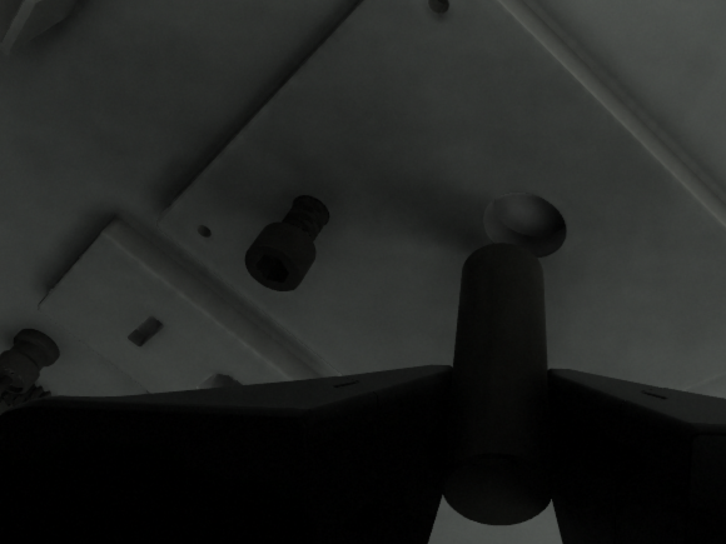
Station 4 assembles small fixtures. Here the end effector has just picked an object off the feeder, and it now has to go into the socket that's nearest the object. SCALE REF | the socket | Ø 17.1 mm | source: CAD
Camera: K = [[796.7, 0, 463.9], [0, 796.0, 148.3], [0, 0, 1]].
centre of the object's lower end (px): (502, 274)
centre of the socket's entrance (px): (524, 226)
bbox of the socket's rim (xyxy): [484, 193, 565, 258]
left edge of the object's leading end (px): (462, 265)
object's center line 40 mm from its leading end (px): (498, 440)
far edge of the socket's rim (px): (514, 255)
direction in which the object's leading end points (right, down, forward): [0.06, -0.51, 0.86]
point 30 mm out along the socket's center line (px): (490, 333)
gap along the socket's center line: 12.1 mm
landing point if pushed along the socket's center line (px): (515, 234)
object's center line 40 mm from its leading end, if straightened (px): (445, 446)
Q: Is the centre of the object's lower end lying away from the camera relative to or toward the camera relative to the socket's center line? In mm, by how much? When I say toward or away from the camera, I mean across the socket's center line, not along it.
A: away, 2.9 mm
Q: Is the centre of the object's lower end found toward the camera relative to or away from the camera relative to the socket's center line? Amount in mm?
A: away, 2.9 mm
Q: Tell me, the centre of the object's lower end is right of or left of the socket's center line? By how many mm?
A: left, 1.2 mm
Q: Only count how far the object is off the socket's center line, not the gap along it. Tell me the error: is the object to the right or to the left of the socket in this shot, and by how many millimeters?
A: To the left, 1.2 millimeters
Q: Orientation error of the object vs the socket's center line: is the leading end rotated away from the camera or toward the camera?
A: away
